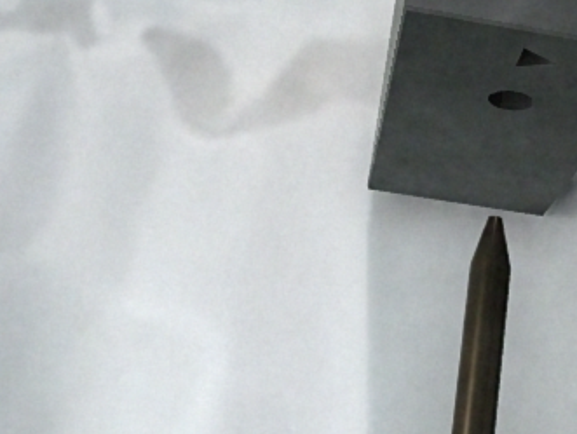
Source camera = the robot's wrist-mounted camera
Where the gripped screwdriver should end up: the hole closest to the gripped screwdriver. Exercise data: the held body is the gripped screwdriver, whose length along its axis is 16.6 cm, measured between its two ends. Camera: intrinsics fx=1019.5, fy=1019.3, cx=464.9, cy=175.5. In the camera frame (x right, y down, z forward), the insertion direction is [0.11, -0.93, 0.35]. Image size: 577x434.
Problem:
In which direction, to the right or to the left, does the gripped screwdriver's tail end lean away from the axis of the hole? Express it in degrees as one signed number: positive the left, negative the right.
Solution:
0
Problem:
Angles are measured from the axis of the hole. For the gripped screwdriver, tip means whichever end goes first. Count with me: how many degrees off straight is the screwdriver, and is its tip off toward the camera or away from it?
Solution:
3 degrees, toward the camera.
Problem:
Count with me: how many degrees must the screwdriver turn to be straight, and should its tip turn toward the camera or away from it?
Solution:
3 degrees, away from the camera.
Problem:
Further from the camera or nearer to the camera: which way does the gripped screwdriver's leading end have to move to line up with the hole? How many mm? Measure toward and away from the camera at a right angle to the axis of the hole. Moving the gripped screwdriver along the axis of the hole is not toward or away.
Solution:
2 mm nearer
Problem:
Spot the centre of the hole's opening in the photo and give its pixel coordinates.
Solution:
(510, 100)
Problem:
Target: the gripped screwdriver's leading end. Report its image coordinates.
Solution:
(495, 217)
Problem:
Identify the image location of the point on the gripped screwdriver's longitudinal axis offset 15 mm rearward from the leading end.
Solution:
(484, 325)
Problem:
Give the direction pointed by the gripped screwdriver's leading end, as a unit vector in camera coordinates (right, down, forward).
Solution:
[0.11, -0.95, 0.30]
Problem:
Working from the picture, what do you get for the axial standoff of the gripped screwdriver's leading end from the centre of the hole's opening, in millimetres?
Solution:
17
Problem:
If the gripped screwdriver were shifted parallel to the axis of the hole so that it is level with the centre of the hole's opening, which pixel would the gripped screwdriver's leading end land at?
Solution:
(506, 106)
